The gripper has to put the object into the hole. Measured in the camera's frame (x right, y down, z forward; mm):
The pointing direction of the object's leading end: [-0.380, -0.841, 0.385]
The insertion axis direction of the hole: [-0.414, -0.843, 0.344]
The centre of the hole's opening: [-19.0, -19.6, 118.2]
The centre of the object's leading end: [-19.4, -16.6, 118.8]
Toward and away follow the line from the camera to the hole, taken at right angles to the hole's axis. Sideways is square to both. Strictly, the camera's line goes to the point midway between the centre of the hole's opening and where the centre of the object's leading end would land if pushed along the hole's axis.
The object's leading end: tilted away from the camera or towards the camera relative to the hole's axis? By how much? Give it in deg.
2 deg away
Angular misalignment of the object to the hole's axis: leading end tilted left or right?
right
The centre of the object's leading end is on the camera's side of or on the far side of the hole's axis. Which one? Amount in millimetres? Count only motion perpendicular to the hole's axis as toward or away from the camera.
2 mm to the far side
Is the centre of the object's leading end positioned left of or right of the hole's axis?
left
